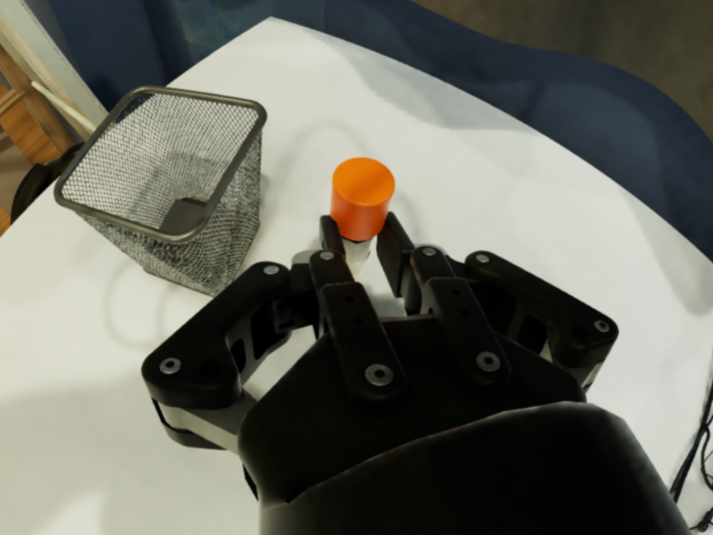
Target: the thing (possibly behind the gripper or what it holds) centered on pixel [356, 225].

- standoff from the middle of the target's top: 9.2 mm
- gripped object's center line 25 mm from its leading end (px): [363, 181]
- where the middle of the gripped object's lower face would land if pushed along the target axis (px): [355, 228]
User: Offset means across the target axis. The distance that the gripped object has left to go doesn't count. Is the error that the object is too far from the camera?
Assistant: No
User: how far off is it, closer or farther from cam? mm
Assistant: closer, 1.7 mm
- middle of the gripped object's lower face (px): [357, 217]
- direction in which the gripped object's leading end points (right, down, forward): [0.03, 0.49, 0.87]
